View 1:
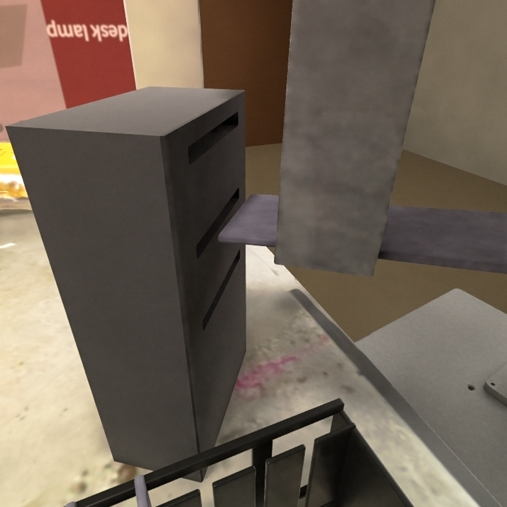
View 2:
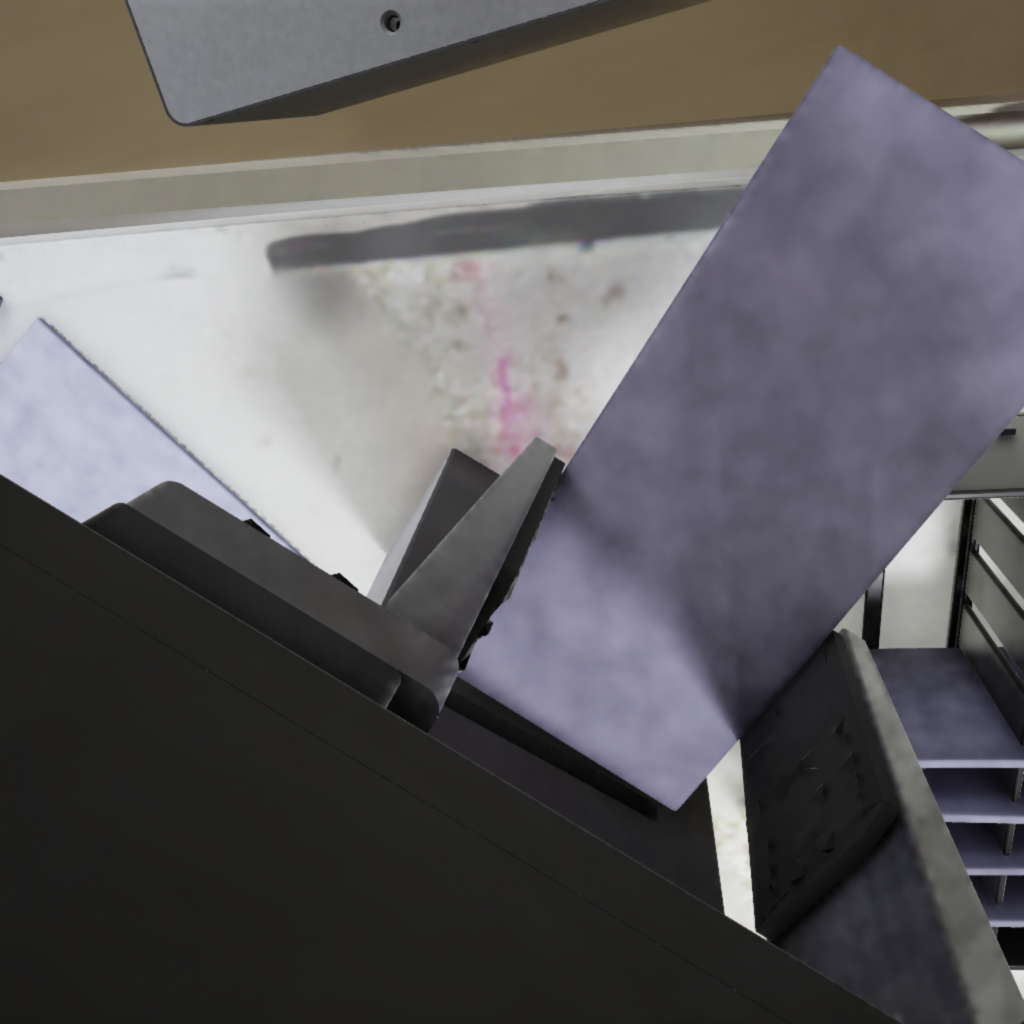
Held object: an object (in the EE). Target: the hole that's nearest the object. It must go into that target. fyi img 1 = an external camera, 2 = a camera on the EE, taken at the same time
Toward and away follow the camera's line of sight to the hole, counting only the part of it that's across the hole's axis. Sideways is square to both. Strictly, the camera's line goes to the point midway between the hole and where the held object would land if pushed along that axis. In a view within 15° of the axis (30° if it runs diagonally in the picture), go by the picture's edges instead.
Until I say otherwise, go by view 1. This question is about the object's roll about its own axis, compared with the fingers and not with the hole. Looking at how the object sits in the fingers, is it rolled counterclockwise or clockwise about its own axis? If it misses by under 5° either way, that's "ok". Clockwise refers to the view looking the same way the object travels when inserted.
ok
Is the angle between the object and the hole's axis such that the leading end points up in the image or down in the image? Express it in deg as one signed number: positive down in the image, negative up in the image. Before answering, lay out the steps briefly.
Leading end at (236, 214)
50 mm back along its center line: (390, 228)
If it were straight, that would be at (390, 230)
The difference has a component of 1.8 px up in the image
At about 3.19 px/mm, that's 1.8 / 3.19 = 0.6 mm
Its rear end leans asin(0.6 / 50) = 1° that way, so its leading end points down in the image
So: 1
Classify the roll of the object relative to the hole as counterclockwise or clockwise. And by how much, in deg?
Clockwise, 7°
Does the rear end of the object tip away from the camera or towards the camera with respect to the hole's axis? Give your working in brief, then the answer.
If it were straight, the object would be seen about 76° from end-on
It's seen about 78° from end-on
Its rear end leans 78 - 76 = 2° away from the camera, so its leading end points towards the camera
So: Away
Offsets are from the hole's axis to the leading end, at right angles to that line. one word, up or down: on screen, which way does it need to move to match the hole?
down
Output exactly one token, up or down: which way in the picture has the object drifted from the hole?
up
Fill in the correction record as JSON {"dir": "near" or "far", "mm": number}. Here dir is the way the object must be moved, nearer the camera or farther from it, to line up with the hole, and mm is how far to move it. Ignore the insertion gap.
{"dir": "far", "mm": 1.3}
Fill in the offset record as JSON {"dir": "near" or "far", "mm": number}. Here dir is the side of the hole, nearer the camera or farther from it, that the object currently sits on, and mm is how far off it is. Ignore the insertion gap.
{"dir": "near", "mm": 1.3}
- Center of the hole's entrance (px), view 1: (221, 218)
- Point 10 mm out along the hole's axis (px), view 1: (249, 221)
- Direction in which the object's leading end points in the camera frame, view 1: [-0.98, -0.11, 0.16]
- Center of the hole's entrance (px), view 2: (540, 748)
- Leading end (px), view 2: (558, 736)
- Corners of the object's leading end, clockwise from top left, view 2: (446, 662), (671, 801), (671, 811), (442, 670)
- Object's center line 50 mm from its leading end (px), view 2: (729, 506)
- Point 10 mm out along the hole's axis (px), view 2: (571, 710)
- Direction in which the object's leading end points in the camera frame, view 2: [-0.49, 0.78, 0.40]
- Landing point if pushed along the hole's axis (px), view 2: (541, 758)
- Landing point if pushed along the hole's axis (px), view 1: (220, 212)
